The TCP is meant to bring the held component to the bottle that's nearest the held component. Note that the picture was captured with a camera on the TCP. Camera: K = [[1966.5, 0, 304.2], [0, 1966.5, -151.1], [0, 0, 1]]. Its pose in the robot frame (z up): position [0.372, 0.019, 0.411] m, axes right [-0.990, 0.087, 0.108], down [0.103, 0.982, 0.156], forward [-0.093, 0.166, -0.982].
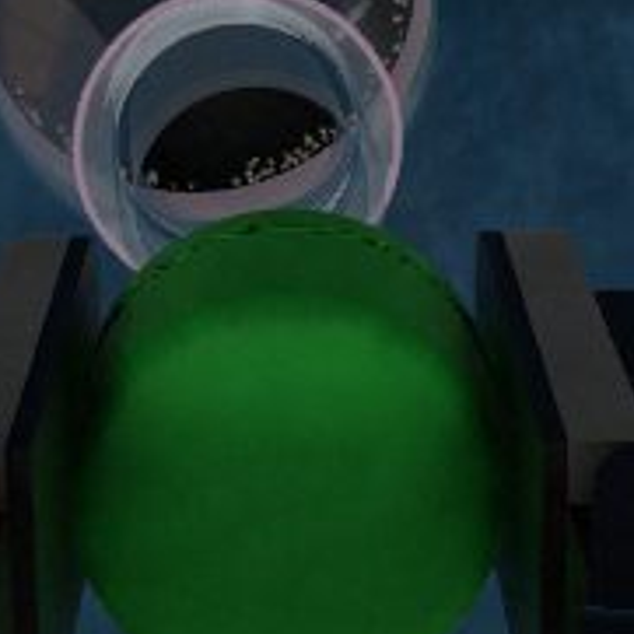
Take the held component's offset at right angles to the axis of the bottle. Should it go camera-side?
Yes.
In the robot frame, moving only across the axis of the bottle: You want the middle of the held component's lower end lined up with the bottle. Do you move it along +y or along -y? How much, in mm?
-y, 4.0 mm
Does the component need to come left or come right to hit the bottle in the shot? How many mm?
Right, 0.9 mm
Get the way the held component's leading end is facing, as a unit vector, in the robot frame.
[-0.10, 0.01, -0.99]
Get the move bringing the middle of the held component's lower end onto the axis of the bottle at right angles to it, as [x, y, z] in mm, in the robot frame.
[-0.4, -4.0, 0.0]
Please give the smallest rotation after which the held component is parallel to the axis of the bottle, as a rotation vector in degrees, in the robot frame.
[-1, -6, 0]
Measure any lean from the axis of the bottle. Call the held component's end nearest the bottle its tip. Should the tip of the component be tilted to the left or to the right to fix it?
The tip should be tilted to the left.
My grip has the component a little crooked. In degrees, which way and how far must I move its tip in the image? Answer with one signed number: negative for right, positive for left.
5.7°
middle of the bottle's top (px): (252, 201)
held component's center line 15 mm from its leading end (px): (288, 498)
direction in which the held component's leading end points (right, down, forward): [-0.01, -0.16, 0.99]
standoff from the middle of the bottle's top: 33.9 mm
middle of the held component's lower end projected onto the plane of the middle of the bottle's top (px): (251, 243)
